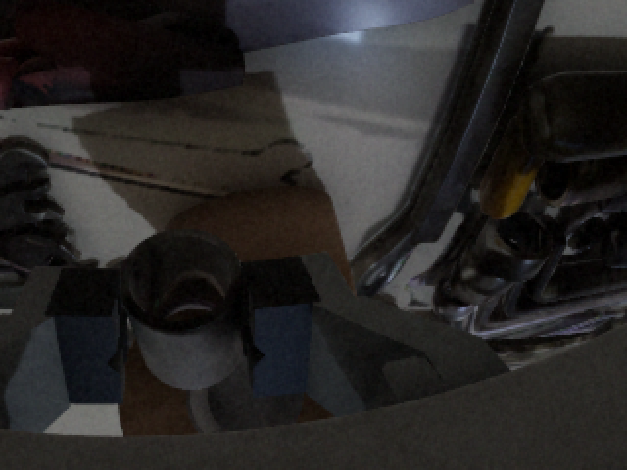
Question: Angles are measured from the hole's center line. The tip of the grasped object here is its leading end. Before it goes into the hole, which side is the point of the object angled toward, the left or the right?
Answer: It's angled toward the left.
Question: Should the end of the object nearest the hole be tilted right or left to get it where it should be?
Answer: right
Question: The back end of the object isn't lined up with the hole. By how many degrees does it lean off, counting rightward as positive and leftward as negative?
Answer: +9.6°
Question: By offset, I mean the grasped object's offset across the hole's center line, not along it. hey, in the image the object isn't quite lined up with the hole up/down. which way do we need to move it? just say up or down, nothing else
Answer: down
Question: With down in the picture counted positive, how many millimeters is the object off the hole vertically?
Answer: -12 mm
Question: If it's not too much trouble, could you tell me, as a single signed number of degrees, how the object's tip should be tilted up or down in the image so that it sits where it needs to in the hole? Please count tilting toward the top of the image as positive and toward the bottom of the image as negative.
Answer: +21.8°
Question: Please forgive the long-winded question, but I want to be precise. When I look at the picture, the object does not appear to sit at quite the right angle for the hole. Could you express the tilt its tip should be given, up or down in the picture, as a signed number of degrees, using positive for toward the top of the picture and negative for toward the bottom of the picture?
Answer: +21.8°
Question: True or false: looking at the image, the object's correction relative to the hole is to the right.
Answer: True
